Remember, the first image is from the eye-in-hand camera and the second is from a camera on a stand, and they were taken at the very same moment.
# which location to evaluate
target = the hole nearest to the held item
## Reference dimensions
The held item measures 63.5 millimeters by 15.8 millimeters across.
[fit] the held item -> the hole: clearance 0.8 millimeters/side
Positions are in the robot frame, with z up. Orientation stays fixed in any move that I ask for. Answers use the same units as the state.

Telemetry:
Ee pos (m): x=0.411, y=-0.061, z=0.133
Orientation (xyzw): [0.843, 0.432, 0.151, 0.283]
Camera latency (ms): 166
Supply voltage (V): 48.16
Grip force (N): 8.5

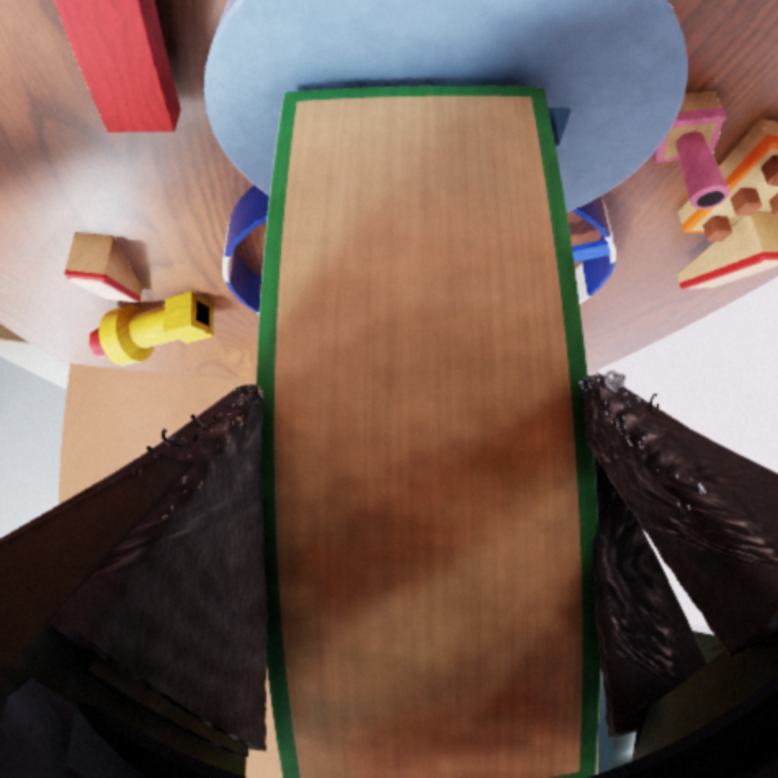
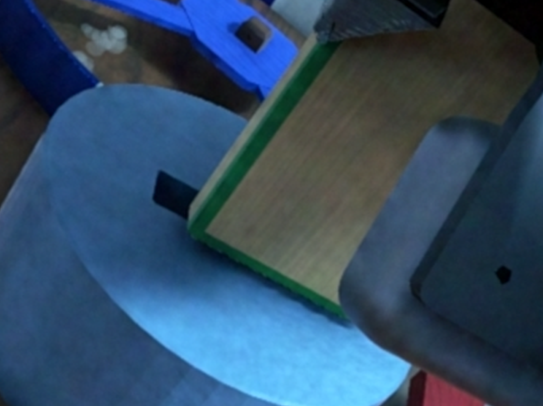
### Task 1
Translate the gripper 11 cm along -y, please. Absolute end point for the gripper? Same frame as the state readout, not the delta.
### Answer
x=0.411, y=-0.171, z=0.133
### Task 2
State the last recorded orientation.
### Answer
[0.843, 0.432, 0.151, 0.283]
